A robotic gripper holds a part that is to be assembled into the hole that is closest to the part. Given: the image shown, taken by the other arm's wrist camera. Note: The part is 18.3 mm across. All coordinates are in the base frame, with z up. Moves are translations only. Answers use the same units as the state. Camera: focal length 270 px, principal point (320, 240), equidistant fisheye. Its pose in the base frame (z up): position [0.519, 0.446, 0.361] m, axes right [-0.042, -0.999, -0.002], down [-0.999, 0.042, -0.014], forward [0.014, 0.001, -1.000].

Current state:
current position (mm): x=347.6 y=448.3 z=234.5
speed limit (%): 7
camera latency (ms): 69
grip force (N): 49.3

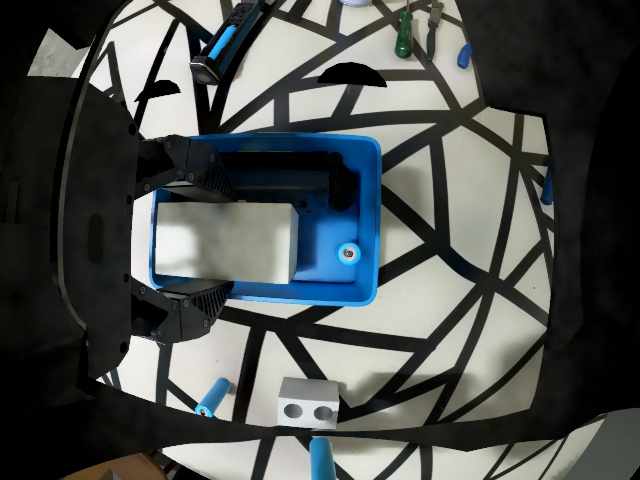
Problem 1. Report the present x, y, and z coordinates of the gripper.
x=347.6 y=448.3 z=234.5

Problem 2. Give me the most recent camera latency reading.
69 ms
